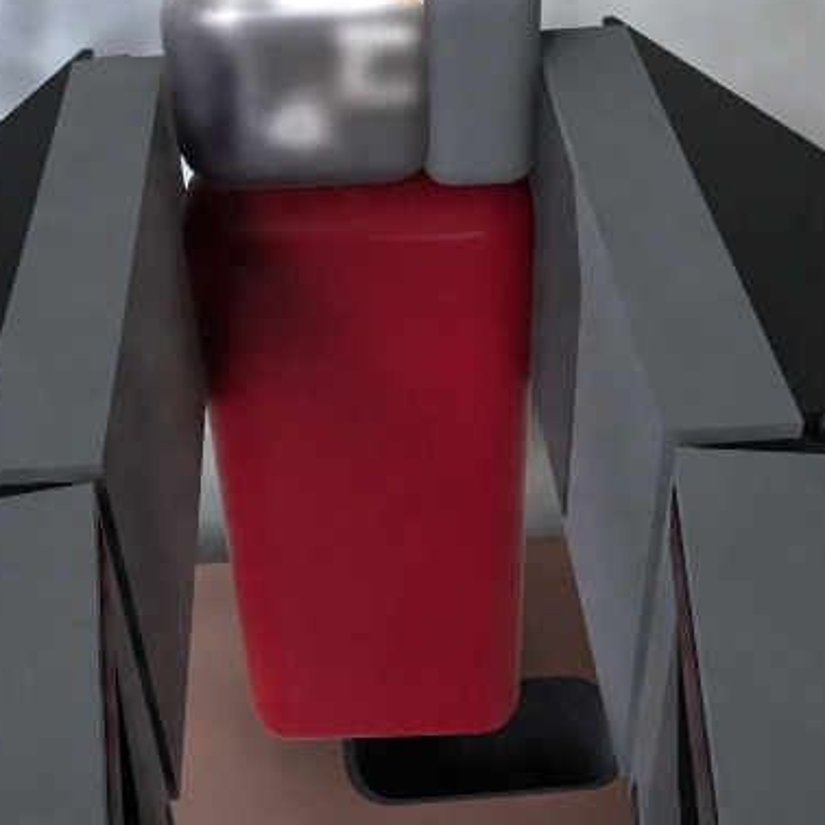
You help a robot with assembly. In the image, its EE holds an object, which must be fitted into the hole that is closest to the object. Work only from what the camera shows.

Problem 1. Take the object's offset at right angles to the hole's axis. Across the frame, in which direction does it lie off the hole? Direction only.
left
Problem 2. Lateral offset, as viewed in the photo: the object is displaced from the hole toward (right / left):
Left
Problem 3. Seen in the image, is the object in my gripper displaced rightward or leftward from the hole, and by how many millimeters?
Leftward, 9.6 mm
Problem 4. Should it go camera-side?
No.
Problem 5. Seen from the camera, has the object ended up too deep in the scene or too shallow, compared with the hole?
Too shallow
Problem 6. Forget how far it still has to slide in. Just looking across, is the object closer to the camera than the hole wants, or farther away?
closer
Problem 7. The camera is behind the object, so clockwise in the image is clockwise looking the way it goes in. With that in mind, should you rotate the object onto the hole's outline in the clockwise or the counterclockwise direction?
Rotate it in the counterclockwise direction.
